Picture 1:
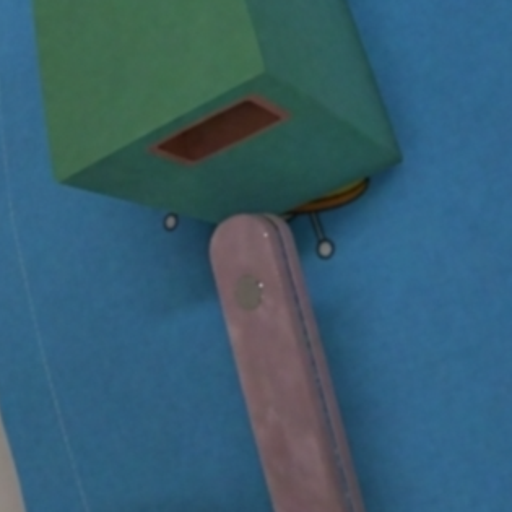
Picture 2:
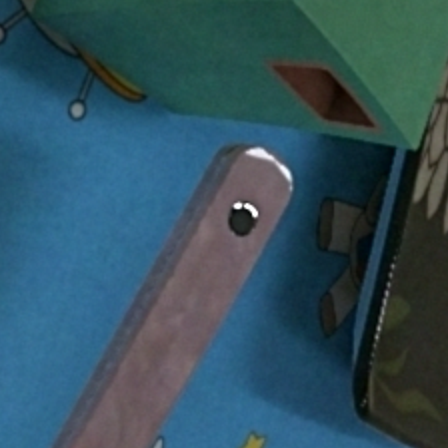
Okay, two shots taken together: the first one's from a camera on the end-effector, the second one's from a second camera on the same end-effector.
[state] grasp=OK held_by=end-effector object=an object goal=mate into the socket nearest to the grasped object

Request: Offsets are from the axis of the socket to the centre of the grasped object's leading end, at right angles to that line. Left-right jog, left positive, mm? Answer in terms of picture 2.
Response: -5 mm
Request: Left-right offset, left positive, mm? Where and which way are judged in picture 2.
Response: 5 mm
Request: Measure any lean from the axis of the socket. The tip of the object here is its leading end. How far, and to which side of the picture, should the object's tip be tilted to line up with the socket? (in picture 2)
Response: 6° to the left
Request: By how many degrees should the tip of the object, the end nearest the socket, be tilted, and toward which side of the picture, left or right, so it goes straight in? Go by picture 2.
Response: 6° to the left
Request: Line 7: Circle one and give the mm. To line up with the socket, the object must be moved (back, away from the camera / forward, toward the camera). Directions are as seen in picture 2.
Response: Forward, toward the camera, 1 mm
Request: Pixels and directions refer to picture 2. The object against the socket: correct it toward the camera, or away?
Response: toward the camera
